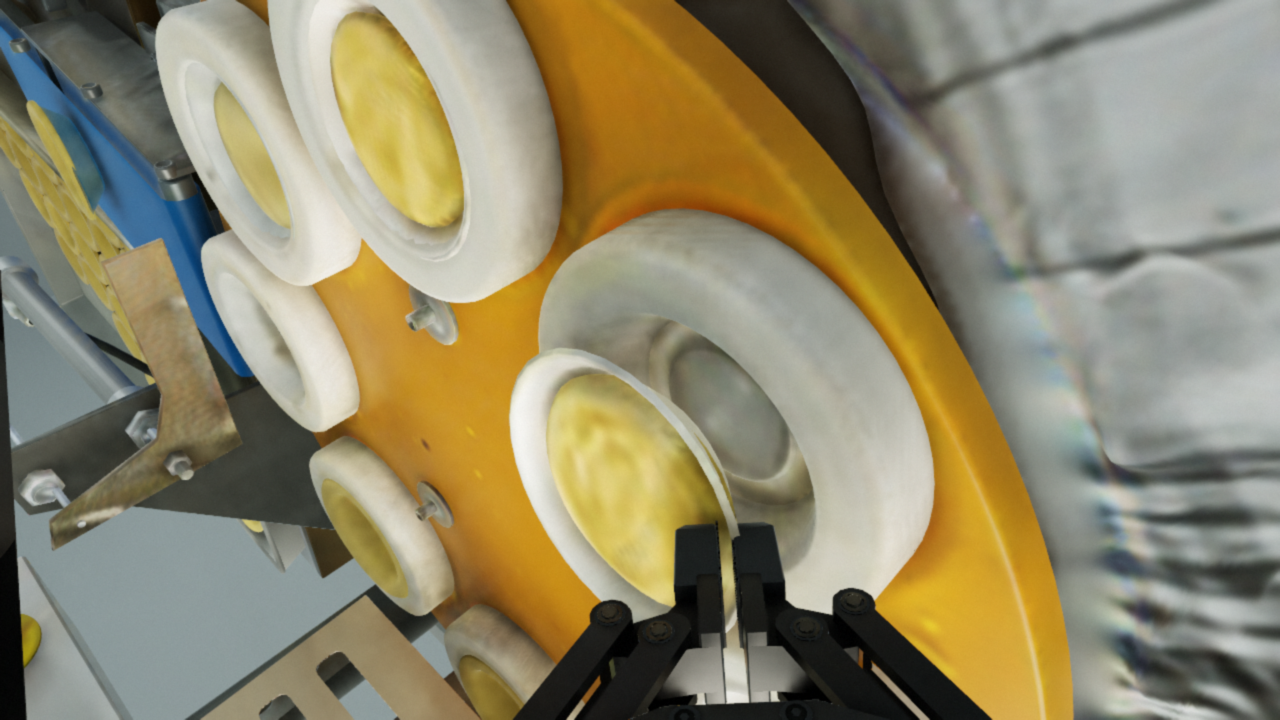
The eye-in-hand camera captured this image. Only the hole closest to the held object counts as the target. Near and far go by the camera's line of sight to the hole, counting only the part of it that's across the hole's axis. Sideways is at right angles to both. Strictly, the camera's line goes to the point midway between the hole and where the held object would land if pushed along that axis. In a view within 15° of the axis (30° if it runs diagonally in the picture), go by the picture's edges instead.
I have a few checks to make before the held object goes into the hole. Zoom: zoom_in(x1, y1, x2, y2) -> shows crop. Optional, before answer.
zoom_in(490, 170, 990, 670)
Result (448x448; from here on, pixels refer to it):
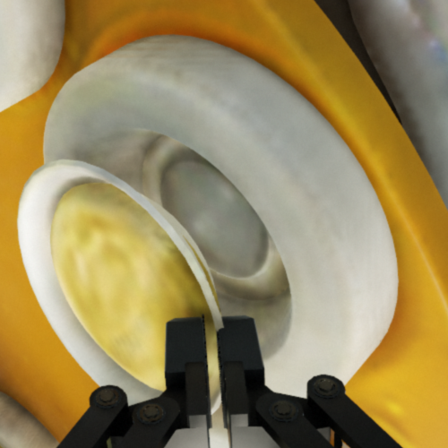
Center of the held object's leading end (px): (149,270)
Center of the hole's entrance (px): (176,251)
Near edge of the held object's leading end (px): (195,235)
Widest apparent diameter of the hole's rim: 276 px
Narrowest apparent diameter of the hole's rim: 148 px
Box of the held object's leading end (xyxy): [86, 185, 222, 351]
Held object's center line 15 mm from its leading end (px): (109,298)
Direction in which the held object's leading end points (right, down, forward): [0.70, -0.39, 0.60]
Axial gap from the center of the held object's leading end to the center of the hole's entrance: 4.4 mm
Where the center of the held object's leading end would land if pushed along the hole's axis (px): (160,261)
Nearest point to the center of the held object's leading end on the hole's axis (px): (165,260)

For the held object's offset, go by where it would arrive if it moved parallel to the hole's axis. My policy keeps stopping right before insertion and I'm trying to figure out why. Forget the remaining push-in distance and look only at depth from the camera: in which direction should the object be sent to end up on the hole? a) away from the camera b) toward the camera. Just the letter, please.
b

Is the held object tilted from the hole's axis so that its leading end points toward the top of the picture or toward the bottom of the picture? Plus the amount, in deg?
Down, 3.0 deg

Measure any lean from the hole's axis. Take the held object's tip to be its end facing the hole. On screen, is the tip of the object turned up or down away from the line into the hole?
down

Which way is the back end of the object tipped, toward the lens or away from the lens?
Toward the lens

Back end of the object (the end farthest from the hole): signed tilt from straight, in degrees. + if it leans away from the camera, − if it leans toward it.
-3.7°
